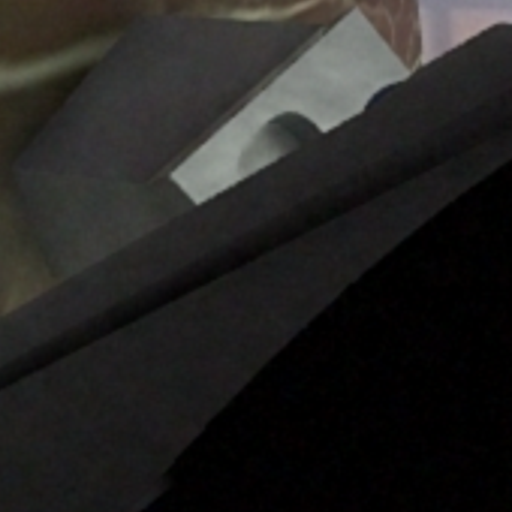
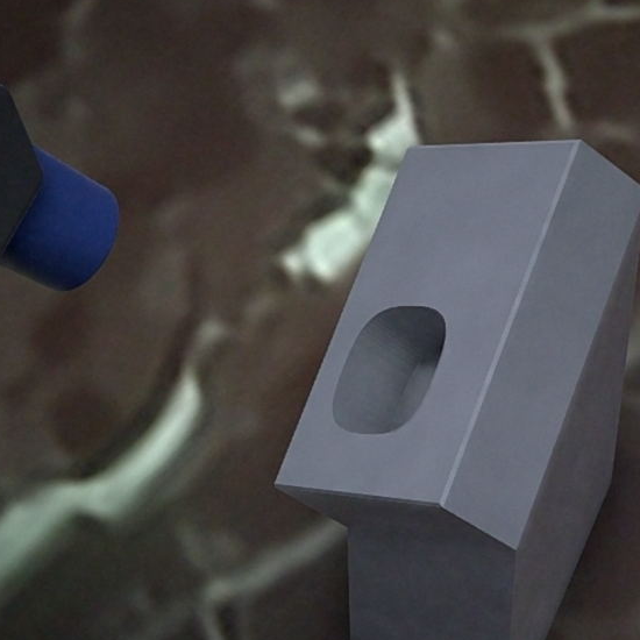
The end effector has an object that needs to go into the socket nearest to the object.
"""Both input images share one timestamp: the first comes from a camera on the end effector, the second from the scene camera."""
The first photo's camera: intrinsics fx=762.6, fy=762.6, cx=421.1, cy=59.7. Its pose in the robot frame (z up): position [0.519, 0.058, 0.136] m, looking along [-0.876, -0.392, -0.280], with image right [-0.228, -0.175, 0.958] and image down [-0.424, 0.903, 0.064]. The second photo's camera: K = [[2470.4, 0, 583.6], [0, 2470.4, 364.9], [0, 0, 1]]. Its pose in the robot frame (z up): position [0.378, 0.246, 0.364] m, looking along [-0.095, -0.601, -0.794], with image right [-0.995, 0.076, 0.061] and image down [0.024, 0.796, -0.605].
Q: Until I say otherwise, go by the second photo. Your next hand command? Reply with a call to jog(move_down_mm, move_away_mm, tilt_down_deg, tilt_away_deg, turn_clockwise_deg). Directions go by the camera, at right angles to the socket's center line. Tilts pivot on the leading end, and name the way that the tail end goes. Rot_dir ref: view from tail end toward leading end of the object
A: jog(-7.3, -0.6, -3, 6, 0)
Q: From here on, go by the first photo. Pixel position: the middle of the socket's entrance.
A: (292, 166)
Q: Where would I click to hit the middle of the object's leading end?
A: (403, 134)
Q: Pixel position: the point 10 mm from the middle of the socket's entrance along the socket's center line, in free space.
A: (312, 160)
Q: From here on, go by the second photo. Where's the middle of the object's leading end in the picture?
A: (79, 239)
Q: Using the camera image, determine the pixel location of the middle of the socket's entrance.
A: (388, 369)
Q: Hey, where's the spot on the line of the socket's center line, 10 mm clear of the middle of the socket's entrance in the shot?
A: (342, 340)
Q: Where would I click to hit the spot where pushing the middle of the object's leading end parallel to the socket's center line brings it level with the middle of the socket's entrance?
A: (361, 408)
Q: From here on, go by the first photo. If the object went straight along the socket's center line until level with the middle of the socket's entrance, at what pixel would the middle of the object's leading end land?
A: (262, 178)
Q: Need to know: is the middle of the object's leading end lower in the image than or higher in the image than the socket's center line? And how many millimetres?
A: Lower, 0.5 mm
